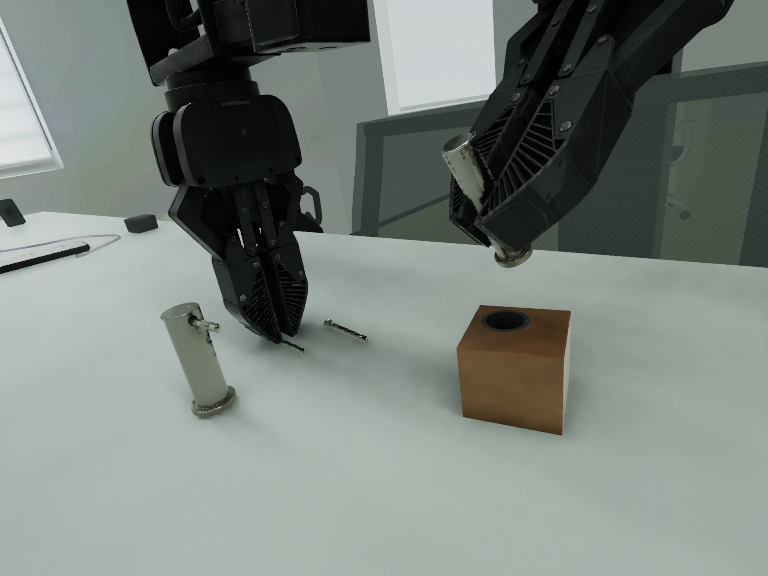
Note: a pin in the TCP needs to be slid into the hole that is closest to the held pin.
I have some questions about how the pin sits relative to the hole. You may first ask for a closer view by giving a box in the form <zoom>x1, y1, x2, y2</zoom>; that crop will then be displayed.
<zoom>410, 70, 720, 380</zoom>
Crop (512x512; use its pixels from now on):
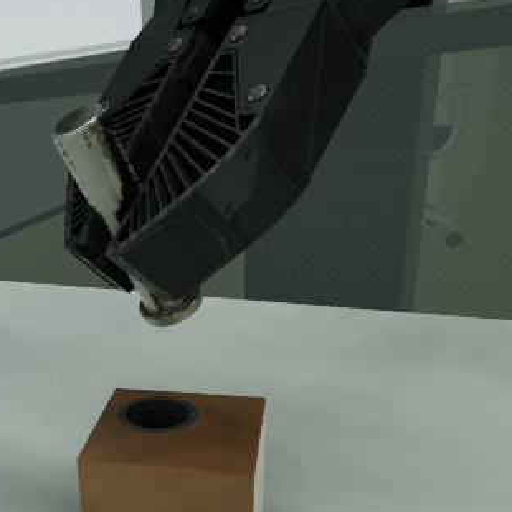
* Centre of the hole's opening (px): (157, 413)
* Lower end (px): (173, 305)
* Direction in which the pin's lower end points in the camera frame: [0.53, 0.67, 0.52]
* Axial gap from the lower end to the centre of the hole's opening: 35.1 mm
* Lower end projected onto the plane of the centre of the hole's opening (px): (176, 413)
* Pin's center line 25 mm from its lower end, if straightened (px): (170, 220)
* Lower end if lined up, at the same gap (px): (152, 307)

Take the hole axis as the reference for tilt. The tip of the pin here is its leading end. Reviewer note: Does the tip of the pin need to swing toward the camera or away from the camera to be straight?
The tip needs to swing 20° toward the camera.

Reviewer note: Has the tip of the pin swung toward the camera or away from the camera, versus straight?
The tip has swung 20° away from the camera.

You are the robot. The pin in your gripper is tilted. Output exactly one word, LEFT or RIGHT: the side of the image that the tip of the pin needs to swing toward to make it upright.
LEFT
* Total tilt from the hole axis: 28°
